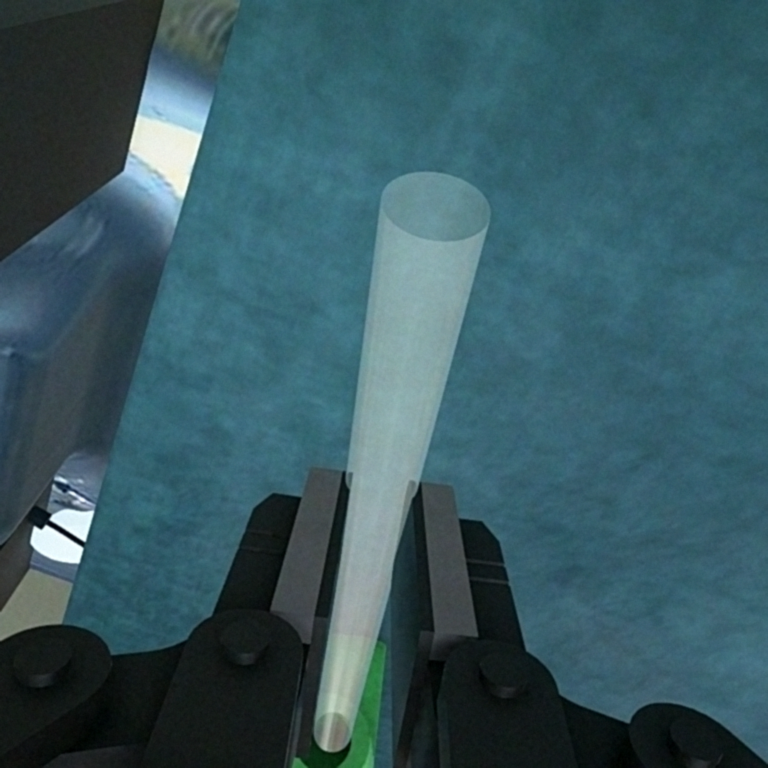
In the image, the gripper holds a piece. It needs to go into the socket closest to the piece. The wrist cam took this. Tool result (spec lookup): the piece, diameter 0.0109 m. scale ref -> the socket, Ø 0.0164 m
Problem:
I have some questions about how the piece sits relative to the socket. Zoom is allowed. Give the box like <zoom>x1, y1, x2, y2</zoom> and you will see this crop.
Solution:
<zoom>240, 628, 380, 768</zoom>
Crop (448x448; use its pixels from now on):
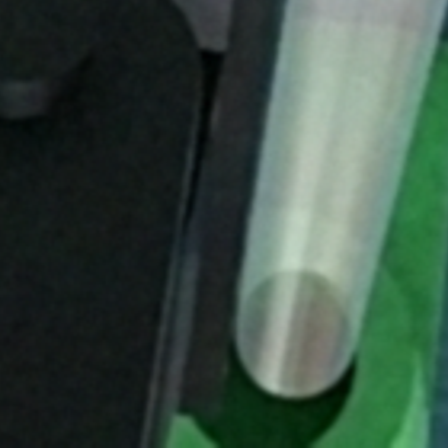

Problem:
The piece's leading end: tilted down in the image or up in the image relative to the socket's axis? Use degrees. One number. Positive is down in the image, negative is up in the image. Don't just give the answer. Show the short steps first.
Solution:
Leading end at (296, 332)
50 mm back along its center line: (332, 150)
If it were straight, that would be at (245, 177)
The difference has a component of 28.0 px up in the image
At about 13.77 px/mm, that's 28.0 / 13.77 = 2.0 mm
Its rear end leans asin(2.0 / 50) = 2° that way, so its leading end points down in the image
Answer: 2

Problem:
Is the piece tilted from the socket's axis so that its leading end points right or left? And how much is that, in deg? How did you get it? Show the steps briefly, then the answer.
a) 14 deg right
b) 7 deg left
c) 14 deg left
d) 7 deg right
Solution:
Leading end at (296, 332)
50 mm back along its center line: (332, 150)
If it were straight, that would be at (245, 177)
The difference has a component of 85.3 px right
At about 13.27 px/mm, that's 85.3 / 13.27 = 6.4 mm
Its rear end leans asin(6.4 / 50) = 7° that way, so its leading end points left
Answer: b

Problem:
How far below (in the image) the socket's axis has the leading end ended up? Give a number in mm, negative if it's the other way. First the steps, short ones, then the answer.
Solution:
Leading end at (296, 332), socket at (267, 361)
Gap along the axis ≈ 4.3 mm
Pushed straight in, it lands at (300, 343)
Its miss has a component of 18.2 px up in the image
Scale that way ≈ 11.68 px/mm
Offset = 18.2 / 11.68 = 1.6 mm
Answer: -1.6

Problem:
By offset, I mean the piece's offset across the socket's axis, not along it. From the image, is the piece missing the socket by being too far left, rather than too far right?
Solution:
No

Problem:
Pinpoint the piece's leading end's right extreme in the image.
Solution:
(356, 334)

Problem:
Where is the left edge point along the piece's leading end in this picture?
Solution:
(236, 330)

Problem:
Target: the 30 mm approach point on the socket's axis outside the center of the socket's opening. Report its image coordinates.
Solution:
(235, 280)
